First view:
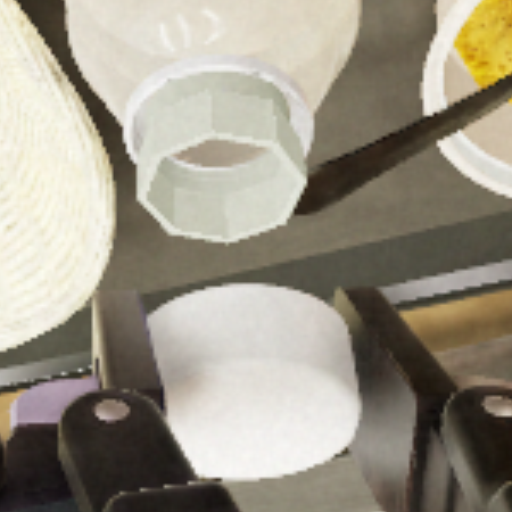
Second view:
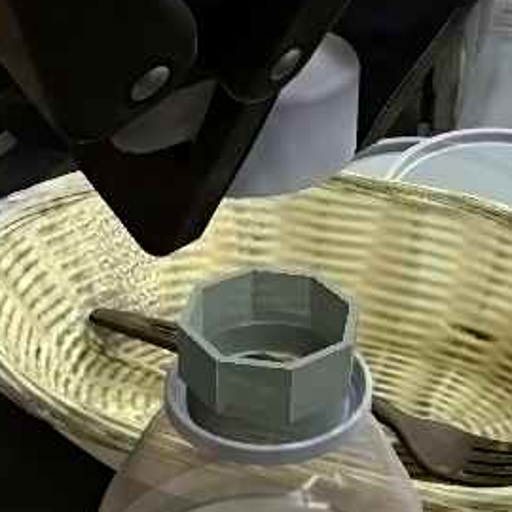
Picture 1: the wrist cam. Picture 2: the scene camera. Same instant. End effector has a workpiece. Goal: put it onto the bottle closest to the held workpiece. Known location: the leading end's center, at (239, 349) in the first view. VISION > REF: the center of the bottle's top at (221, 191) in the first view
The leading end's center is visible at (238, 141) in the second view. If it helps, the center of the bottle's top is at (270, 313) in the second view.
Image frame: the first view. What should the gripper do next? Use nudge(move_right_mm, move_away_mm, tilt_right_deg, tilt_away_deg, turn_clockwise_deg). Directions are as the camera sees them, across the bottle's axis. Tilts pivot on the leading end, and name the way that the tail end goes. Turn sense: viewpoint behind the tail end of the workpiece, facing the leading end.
nudge(-0.8, -5.6, 0, 0, 0)
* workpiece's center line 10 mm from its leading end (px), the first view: (244, 405)
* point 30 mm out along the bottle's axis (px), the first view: (233, 337)
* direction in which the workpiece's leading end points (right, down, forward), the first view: [0.04, -0.73, 0.68]
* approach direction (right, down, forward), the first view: [0.04, -0.73, 0.68]
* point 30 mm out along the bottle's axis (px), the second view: (273, 139)
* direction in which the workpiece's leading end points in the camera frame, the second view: [-0.06, 0.86, 0.51]
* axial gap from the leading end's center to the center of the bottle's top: 28.4 mm
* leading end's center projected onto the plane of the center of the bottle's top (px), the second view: (237, 303)
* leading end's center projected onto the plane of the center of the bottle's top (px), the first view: (228, 212)

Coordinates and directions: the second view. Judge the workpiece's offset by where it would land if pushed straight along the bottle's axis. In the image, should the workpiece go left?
No

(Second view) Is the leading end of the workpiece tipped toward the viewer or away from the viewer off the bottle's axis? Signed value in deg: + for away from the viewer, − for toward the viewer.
0
